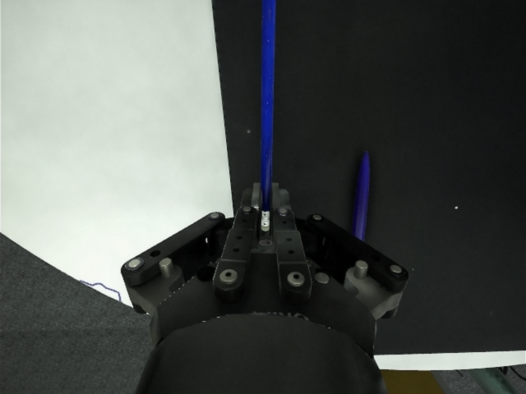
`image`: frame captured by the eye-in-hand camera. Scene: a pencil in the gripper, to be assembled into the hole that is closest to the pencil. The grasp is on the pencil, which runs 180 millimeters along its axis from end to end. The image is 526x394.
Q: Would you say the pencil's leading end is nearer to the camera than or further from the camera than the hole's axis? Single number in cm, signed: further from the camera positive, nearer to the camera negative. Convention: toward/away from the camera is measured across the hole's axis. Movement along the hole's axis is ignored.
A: -0.3

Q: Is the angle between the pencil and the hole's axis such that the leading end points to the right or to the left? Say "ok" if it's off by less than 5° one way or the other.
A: ok

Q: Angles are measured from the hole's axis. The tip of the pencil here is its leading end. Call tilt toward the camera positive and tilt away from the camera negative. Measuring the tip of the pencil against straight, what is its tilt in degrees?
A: -8°

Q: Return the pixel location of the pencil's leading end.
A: (265, 230)

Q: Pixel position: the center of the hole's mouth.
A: (265, 242)

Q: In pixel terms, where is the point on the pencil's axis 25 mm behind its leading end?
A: (265, 199)

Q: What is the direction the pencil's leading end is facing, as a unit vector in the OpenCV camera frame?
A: [-0.01, 0.91, 0.41]

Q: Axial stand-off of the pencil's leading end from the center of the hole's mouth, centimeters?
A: 1.2 cm

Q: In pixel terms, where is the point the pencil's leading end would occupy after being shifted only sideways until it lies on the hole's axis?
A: (265, 228)

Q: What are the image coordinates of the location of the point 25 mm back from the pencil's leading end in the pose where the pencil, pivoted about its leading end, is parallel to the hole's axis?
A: (265, 198)

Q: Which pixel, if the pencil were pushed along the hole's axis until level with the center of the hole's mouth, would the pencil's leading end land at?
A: (265, 244)
